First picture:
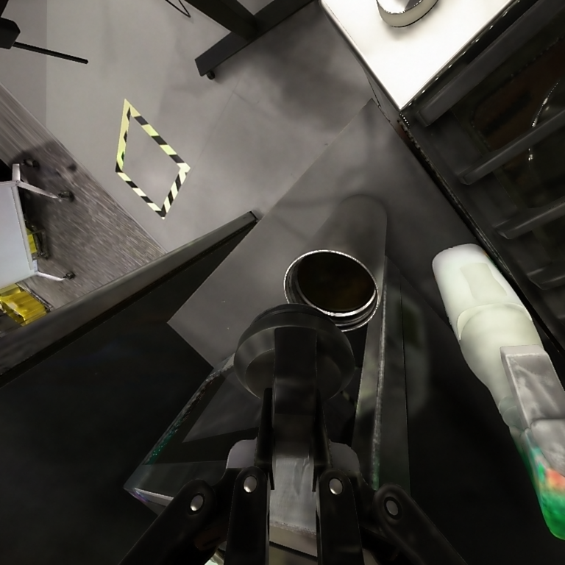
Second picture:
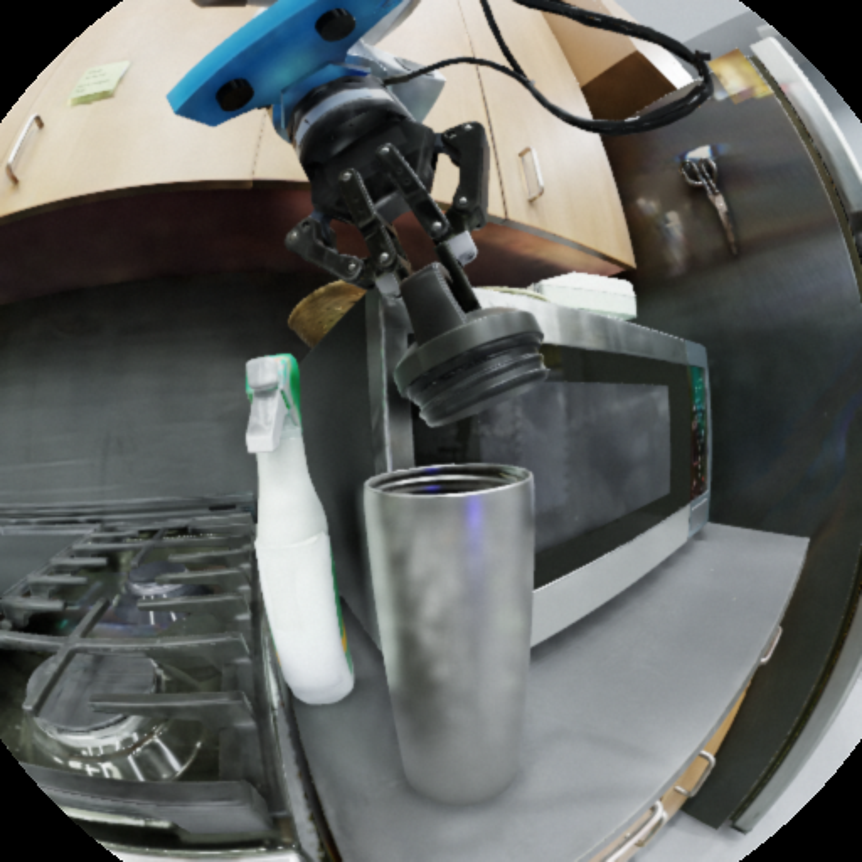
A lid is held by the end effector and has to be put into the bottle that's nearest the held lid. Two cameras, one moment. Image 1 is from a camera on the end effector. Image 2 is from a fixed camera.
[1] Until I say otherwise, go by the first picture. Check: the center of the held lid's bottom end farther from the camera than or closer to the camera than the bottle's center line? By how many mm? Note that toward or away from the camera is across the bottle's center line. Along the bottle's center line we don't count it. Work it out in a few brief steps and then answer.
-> The first picture: leading end at (293, 336), bottle at (327, 294)
The second picture: leading end at (489, 404), bottle at (448, 476)
Let g be the gap along the axis, d the offset away from the first picture's camera, and s the offset to the right in the first picture
s ≈ -9.9 mm
In the first picture it looks 37.5 mm out along the axis: 0.58 g + 0.81 d + 0.04 s = 37.5
In the second picture it looks 33.2 mm out along the axis: 0.98 g + 0.14 d + 0.09 s = 33.2
Solving: g = 31.3 mm, d = 24.4 mm
=> 24.4 mm farther
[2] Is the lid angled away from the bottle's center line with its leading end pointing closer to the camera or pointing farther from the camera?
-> Farther
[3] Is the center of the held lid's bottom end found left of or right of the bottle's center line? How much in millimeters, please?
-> 9.9 mm left
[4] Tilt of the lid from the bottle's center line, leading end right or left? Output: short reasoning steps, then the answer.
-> Leading end at (293, 336)
50 mm back along its center line: (292, 402)
If it were straight, that would be at (262, 396)
The difference has a component of 29.5 px right
At about 1.86 px/mm, that's 29.5 / 1.86 = 15.9 mm
Its back end leans asin(15.9 / 50) = 19° that way, so its leading end points left
=> Left
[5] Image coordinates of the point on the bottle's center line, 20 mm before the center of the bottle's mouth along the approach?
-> (321, 310)
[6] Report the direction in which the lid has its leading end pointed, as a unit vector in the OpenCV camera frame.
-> [0.05, -0.52, 0.85]
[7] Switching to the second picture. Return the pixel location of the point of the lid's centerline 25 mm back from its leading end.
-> (469, 356)
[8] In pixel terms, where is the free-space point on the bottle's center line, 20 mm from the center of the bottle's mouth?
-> (445, 431)
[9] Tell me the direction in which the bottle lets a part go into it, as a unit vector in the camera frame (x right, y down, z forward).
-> [0.06, 1.00, 0.04]
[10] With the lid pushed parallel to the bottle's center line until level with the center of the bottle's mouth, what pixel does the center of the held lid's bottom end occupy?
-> (493, 468)
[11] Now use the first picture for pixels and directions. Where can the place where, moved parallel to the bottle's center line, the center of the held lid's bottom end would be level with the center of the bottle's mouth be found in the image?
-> (306, 311)
